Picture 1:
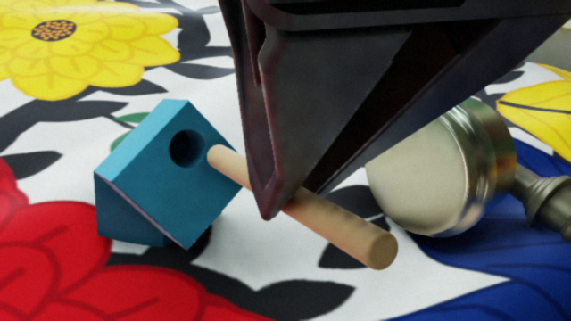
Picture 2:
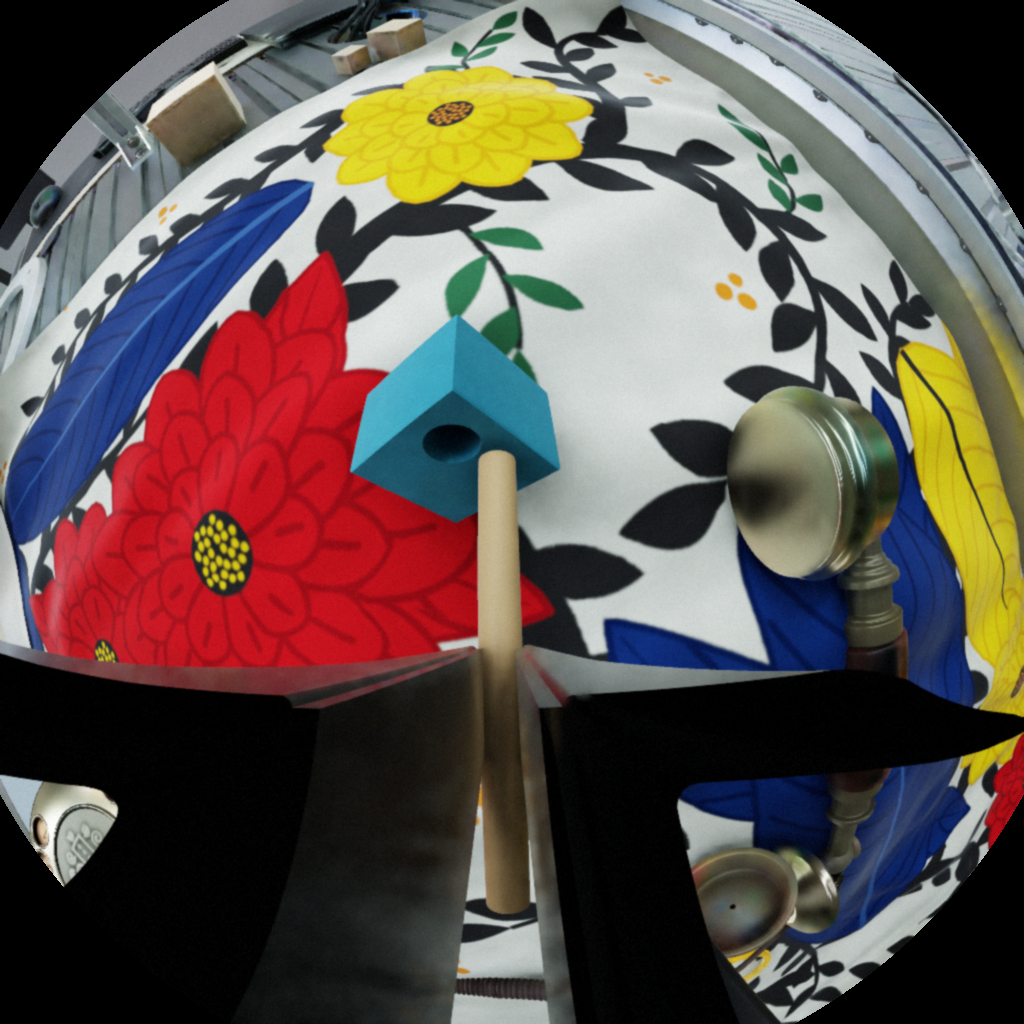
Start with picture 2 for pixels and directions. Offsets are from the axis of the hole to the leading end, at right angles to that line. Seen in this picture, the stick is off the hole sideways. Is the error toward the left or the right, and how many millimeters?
Toward the right, 9.4 mm
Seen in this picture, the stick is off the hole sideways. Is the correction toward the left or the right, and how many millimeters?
Toward the left, 9.4 mm
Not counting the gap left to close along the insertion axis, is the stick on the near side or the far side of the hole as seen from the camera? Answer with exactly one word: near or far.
far
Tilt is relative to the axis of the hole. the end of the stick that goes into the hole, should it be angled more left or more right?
left
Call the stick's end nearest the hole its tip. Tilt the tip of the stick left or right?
Left
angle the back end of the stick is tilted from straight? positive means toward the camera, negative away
-6°
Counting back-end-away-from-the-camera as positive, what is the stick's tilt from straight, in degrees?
6 degrees
